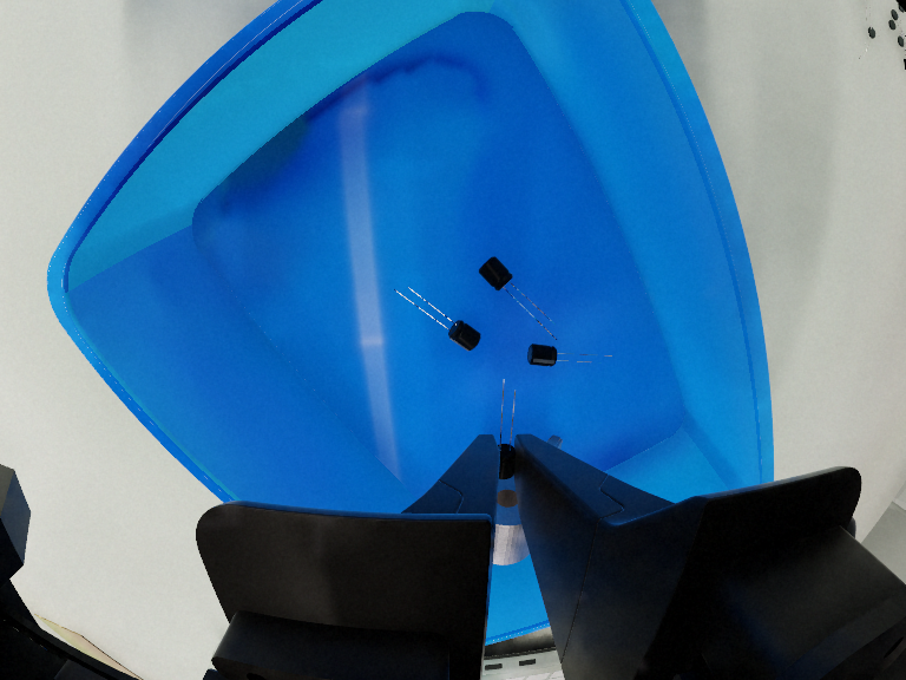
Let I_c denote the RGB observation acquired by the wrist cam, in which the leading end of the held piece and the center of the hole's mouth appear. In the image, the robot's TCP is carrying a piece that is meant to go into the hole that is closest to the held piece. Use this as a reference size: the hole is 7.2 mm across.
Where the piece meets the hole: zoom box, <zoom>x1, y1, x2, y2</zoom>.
<zoom>430, 380, 620, 570</zoom>
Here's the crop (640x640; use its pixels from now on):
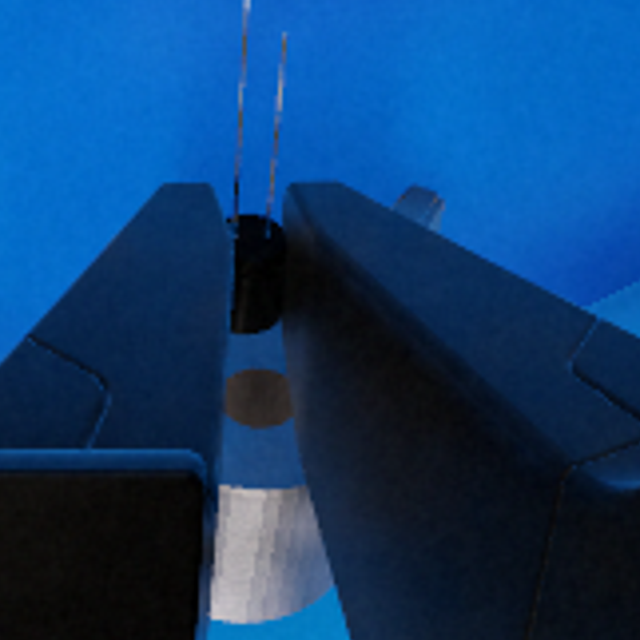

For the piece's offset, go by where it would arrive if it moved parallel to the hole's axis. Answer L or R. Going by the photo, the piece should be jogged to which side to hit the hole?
R
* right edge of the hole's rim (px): (301, 401)

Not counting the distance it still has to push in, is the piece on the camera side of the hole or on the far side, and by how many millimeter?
On the camera side, 5.3 mm.

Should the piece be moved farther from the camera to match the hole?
Yes
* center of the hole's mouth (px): (259, 397)
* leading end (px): (242, 310)
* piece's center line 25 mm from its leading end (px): (269, 49)
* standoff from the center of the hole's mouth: 16.0 mm
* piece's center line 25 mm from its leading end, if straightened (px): (268, 49)
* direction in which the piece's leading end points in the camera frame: [0.00, 0.89, 0.46]
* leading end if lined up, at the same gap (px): (276, 267)
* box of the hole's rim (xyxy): [218, 368, 300, 428]
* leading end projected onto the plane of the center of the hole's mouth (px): (228, 440)
